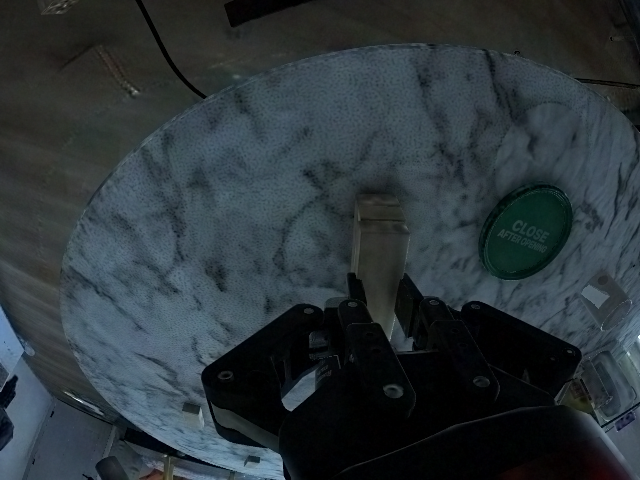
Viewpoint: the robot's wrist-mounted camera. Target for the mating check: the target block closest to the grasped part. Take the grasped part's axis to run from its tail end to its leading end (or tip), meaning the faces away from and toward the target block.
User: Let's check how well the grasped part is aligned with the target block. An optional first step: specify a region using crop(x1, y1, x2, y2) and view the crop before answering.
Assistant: crop(280, 170, 460, 350)
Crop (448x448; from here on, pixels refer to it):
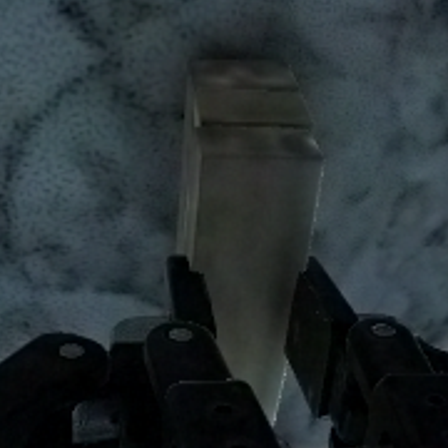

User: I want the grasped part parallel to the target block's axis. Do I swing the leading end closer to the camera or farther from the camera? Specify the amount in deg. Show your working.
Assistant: If it were straight, the grasped part would be seen about 43° from end-on
It's seen about 36° from end-on
Its tail end leans 43 - 36 = 7° closer to the camera, so its leading end points farther from the camera
=> Closer, 7 degrees

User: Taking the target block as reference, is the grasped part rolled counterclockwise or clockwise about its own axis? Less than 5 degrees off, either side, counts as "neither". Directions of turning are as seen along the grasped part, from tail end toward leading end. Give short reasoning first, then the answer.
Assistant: Across its leading end, its midline runs from [181, 274] to [286, 274]
Matched to the target block, that would run from [181, 275] to [286, 273]
So it's rolled about 1° clockwise
=> neither

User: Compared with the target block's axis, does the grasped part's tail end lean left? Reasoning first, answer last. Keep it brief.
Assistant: Leading end at [234, 274]
10 mm back along its center line: [240, 299]
If it were straight, that would be at [240, 304]
The difference has a component of 1.3 px right
At about 4.45 px/mm, that's 1.3 / 4.45 = 0.3 mm
Its tail end leans asin(0.3 / 10) = 2° that way, so its leading end points left
=> No

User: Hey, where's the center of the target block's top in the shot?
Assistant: [240, 258]

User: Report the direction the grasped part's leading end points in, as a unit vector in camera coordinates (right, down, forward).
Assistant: [0.01, -0.45, 0.89]

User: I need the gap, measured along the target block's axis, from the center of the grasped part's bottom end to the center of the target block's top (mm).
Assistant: 5.2 mm
